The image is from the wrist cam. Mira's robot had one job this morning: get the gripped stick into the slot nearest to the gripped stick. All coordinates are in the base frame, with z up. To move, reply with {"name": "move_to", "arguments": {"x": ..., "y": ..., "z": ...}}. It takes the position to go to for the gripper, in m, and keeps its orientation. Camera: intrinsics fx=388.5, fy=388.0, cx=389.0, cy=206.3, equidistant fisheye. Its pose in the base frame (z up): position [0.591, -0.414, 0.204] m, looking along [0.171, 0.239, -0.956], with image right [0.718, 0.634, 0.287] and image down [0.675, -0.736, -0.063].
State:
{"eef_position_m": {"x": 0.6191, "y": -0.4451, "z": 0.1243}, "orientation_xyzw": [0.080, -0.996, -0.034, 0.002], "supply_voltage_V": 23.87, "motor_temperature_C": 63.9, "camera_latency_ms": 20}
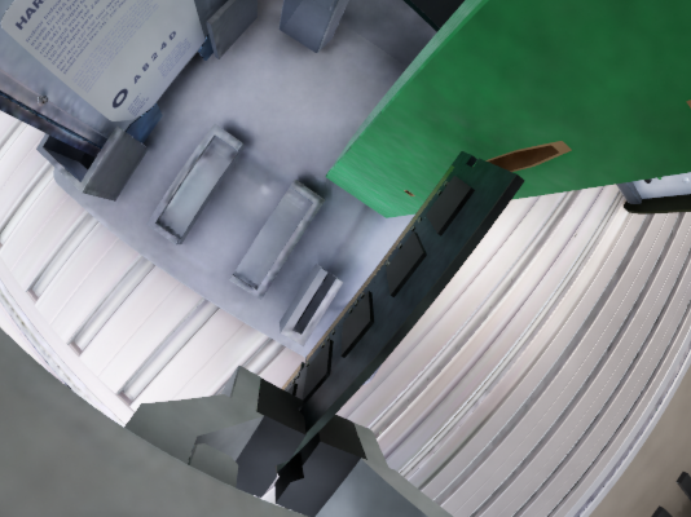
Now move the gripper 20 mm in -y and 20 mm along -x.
{"name": "move_to", "arguments": {"x": 0.5991, "y": -0.4651, "z": 0.1243}}

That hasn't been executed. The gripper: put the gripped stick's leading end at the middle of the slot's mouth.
{"name": "move_to", "arguments": {"x": 0.6262, "y": -0.4359, "z": 0.1138}}
